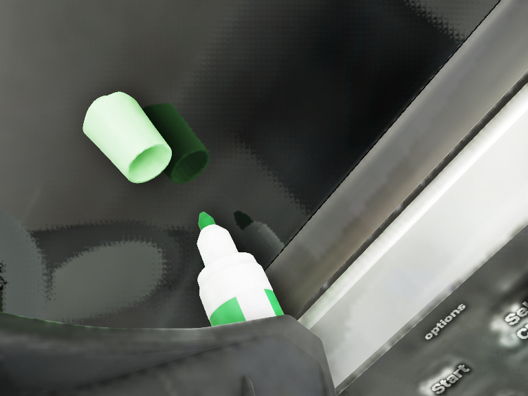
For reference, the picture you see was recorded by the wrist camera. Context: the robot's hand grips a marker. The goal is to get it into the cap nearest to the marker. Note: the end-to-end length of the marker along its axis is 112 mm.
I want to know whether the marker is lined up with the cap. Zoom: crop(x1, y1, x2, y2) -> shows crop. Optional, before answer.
crop(80, 80, 300, 300)
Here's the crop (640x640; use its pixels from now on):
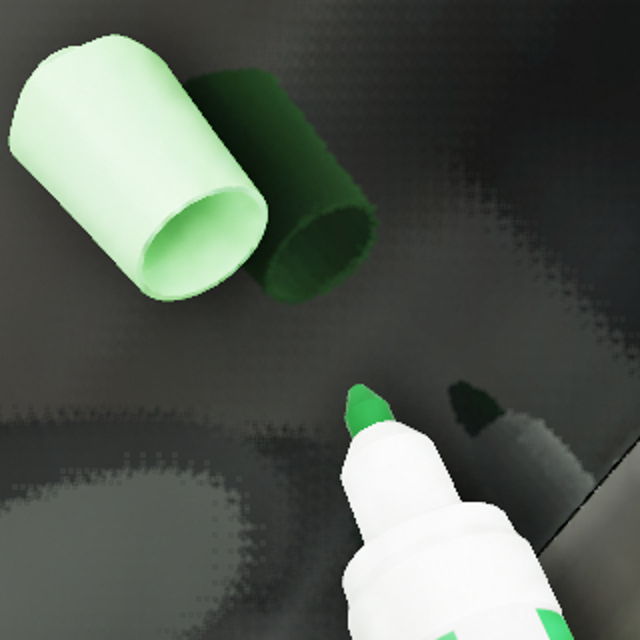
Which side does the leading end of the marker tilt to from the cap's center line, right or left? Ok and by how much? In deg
14 degrees right
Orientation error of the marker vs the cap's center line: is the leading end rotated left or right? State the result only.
Right
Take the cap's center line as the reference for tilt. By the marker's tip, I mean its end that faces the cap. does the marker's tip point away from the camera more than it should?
yes
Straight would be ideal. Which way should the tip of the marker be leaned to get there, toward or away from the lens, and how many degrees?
Toward the lens, 8°
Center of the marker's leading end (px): [356, 388]
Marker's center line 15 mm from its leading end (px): [410, 515]
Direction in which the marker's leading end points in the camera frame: [-0.40, -0.75, 0.52]
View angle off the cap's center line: 56 degrees
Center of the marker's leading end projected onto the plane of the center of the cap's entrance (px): [222, 229]
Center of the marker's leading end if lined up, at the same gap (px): [336, 405]
